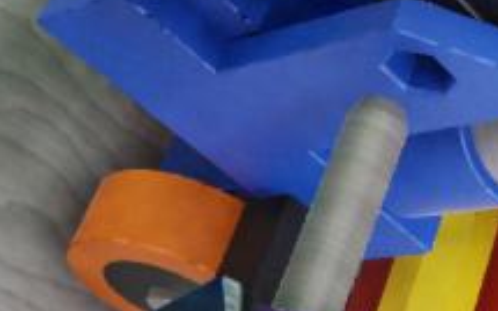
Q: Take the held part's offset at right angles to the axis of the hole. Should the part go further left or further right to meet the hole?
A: right
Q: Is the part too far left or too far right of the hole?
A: left
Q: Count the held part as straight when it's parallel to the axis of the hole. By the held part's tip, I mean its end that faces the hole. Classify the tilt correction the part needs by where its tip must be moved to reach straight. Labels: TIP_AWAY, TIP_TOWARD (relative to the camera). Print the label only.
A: TIP_AWAY
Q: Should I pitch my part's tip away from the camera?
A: Yes.
